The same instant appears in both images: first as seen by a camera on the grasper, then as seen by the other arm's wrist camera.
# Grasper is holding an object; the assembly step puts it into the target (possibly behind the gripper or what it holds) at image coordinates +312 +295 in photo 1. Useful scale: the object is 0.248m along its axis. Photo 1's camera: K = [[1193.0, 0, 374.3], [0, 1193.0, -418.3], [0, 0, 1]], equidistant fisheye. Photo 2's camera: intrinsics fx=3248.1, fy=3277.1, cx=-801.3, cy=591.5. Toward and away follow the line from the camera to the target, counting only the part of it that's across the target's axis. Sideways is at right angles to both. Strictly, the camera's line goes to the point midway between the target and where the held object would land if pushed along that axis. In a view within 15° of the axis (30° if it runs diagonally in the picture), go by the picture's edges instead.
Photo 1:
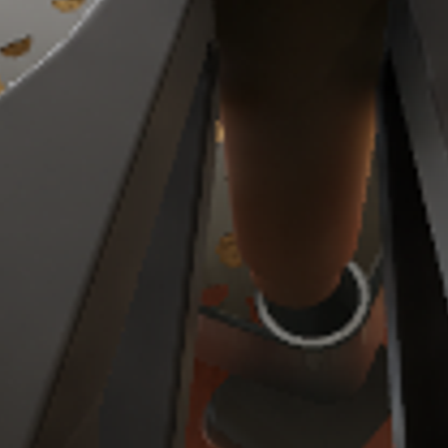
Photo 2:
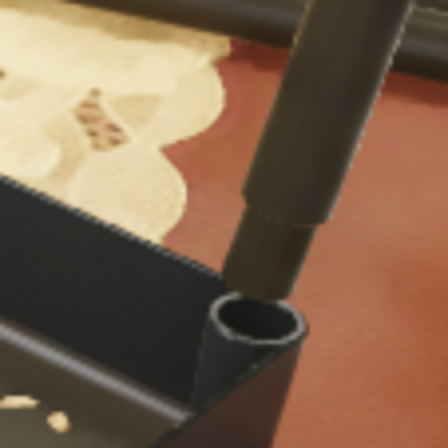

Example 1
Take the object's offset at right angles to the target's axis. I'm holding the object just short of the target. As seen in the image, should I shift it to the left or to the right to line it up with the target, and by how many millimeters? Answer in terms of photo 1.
To the right, 1.7 mm
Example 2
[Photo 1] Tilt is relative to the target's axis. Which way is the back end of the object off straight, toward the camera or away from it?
Toward the camera, by 6°.
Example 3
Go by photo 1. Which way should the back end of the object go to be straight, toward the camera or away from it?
Away from the camera, by 6°.
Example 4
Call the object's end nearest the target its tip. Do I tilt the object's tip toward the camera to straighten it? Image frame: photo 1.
Yes.
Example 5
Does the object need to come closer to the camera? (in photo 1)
Yes.
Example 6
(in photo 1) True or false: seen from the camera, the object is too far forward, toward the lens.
False
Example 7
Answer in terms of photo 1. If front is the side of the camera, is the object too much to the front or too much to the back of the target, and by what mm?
Too much to the back, 1.9 mm.
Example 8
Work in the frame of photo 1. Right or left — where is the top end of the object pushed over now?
It is pushed over to the right.
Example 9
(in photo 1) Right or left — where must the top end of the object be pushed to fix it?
It must be pushed to the left.
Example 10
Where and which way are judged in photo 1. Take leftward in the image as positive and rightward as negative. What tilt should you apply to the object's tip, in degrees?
-3°
